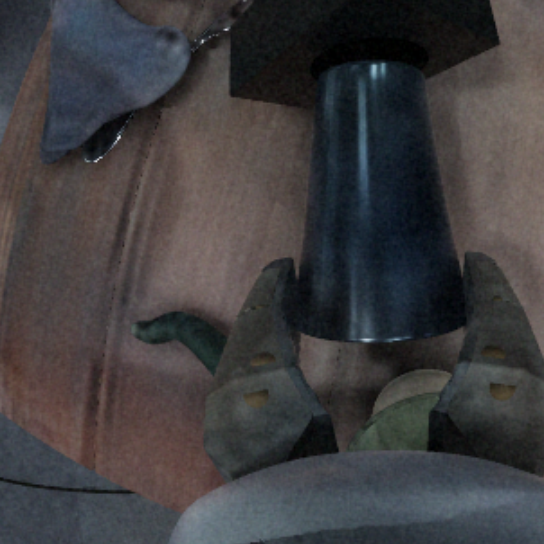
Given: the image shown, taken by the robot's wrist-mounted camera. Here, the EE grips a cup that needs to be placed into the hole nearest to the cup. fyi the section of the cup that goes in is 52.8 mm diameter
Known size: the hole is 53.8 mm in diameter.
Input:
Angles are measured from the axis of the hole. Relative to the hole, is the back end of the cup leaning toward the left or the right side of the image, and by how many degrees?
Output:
Toward the left side, 5.0 degrees
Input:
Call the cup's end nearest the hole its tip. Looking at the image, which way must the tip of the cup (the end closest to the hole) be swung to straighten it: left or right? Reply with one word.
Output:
left
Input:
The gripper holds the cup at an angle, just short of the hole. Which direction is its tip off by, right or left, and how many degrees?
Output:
Right, 5.0 degrees
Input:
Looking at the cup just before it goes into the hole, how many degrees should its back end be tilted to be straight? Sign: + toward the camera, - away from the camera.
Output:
+4.3°
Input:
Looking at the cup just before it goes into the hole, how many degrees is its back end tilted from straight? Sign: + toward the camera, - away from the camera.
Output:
-4.3°
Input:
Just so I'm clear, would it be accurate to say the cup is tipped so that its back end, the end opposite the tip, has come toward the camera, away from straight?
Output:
No
